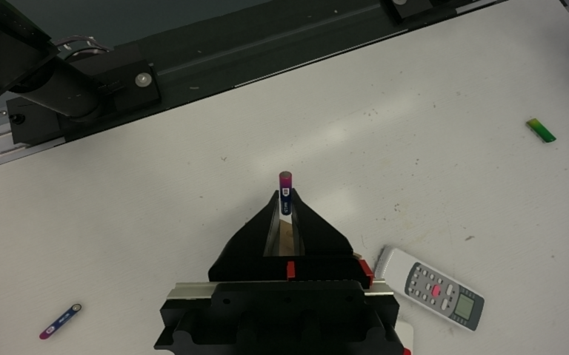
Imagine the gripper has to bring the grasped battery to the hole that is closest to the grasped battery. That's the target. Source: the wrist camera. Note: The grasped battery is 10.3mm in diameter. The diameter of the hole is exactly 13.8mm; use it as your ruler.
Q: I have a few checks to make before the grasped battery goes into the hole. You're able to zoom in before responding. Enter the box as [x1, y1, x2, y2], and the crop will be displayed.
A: [250, 170, 350, 270]
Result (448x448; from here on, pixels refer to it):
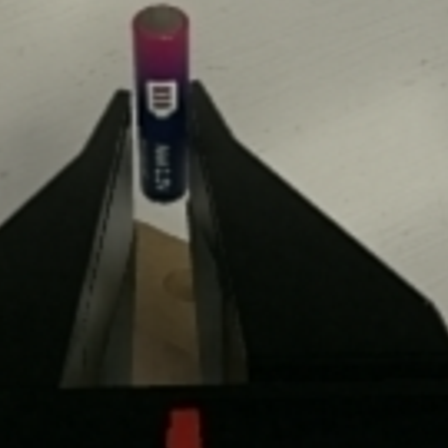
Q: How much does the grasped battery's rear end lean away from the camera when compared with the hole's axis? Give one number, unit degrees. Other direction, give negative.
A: -26
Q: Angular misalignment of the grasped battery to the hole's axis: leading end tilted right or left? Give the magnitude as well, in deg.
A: 3° right
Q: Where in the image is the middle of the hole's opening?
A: [194, 285]
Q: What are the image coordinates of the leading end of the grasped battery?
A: [164, 190]
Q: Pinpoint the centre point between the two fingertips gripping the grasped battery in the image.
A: [163, 146]
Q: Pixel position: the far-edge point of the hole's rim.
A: [195, 268]
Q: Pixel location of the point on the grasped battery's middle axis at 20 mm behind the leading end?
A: [162, 121]
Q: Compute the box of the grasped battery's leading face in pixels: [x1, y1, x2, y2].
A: [141, 172, 188, 209]
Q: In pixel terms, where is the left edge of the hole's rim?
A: [162, 282]
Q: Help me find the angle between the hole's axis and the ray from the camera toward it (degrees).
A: 60
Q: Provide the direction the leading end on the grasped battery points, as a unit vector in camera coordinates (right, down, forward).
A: [0.02, 0.79, 0.62]
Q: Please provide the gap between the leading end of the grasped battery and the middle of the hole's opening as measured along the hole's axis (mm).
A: 20.8
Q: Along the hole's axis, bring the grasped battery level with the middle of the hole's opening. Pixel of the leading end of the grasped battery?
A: [158, 281]
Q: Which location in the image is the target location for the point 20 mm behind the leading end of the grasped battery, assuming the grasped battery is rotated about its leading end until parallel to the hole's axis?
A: [171, 98]
